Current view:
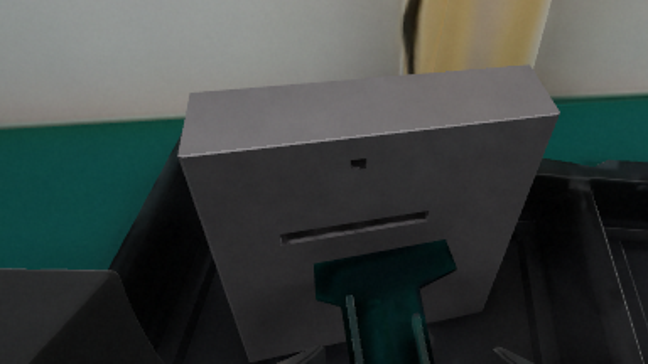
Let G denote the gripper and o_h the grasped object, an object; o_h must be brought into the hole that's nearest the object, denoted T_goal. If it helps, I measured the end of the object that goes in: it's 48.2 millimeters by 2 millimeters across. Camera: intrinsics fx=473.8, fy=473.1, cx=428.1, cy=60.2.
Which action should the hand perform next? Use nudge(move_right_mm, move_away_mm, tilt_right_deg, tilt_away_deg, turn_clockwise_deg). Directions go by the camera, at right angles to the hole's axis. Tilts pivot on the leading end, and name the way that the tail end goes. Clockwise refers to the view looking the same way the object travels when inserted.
nudge(-7.0, -4.4, 0, -1, 3)
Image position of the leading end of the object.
[381, 250]
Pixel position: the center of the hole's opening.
[357, 227]
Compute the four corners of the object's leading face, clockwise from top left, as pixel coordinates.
[313, 263], [444, 235], [444, 238], [314, 266]
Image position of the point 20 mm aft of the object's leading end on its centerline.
[391, 307]
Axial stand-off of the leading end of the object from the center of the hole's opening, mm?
8.5 mm
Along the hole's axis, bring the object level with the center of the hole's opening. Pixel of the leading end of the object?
[377, 229]
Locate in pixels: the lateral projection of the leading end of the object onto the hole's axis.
[360, 249]
